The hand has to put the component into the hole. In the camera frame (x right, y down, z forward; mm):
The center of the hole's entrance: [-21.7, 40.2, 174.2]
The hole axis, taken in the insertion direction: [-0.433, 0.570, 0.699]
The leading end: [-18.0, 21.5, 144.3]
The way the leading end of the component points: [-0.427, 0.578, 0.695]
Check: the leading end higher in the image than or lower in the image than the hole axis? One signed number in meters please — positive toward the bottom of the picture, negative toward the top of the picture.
0.0044
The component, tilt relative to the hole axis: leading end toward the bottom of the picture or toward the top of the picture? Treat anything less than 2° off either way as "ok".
ok
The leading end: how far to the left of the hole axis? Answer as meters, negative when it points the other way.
0.0118
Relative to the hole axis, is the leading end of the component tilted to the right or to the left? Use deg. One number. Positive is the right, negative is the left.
0
